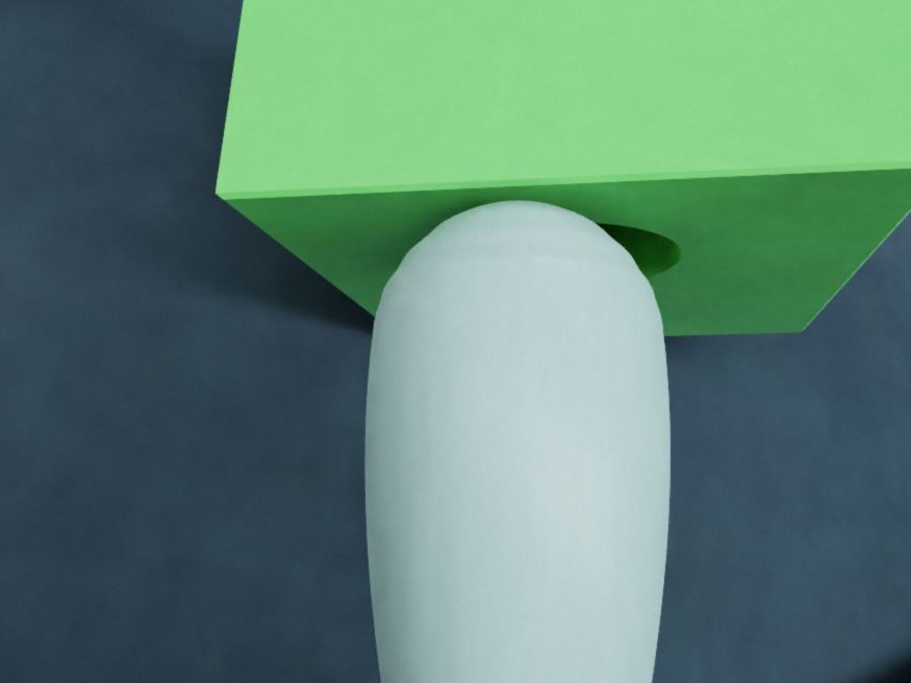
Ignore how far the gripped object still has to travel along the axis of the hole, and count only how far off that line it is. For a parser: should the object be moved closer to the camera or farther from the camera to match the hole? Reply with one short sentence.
It should be moved farther from the camera.
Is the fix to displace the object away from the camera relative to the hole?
Yes
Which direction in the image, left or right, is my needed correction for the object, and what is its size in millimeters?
Right, 5.6 mm
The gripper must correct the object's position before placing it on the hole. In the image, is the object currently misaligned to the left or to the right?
To the left
